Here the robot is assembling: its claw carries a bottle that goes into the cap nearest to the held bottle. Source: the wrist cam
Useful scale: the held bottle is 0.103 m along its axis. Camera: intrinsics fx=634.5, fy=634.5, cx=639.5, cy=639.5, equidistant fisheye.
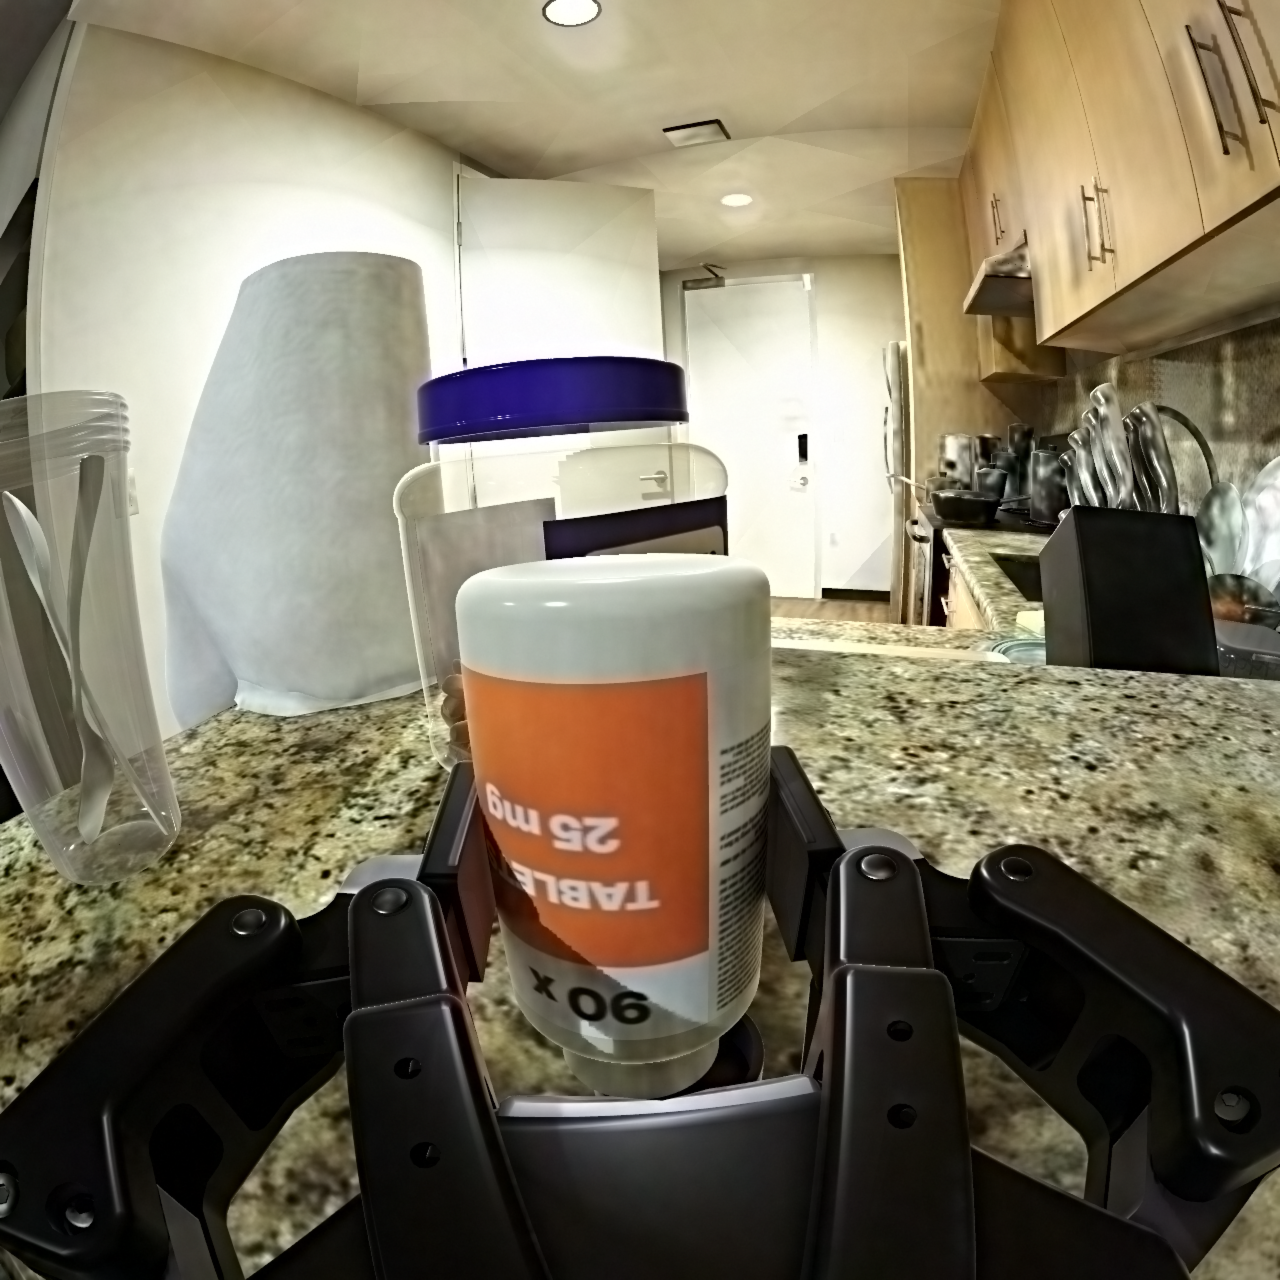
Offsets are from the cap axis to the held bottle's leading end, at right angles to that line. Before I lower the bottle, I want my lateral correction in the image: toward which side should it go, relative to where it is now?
The right.
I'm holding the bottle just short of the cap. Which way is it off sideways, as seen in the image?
Left.
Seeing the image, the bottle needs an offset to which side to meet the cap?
The right
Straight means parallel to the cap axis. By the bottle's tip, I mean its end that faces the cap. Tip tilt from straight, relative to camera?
5° toward the camera.
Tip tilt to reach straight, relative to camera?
5° away from the camera.
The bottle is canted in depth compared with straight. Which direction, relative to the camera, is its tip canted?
Toward the camera
